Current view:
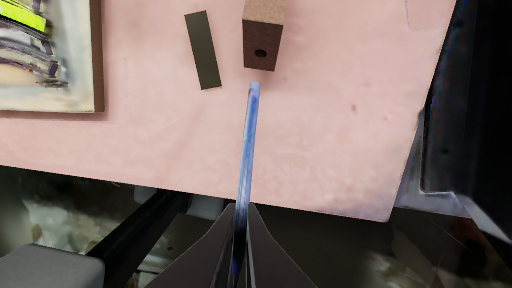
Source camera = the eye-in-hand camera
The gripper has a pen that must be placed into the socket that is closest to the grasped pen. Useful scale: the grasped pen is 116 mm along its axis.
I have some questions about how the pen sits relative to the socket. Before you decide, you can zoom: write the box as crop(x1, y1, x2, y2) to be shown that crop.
crop(210, 30, 310, 130)
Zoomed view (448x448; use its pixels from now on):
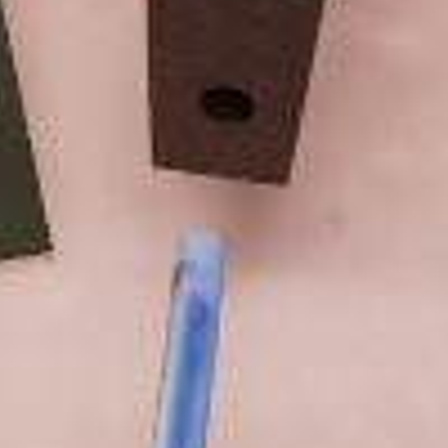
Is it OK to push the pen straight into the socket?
Not yet. Tilt the pen's rear end 2.9° left and 4.3° farther from the camera, pivoting on its leading end. Move the pen 0.0031 m closer to the camera. Then push it straight in.
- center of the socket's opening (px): (226, 105)
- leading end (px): (201, 245)
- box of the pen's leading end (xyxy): [176, 230, 226, 260]
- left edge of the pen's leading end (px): (175, 242)
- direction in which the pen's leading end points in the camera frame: [0.08, -0.94, 0.34]
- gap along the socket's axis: 0.0224 m
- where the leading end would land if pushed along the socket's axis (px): (221, 118)
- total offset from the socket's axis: 0.0031 m
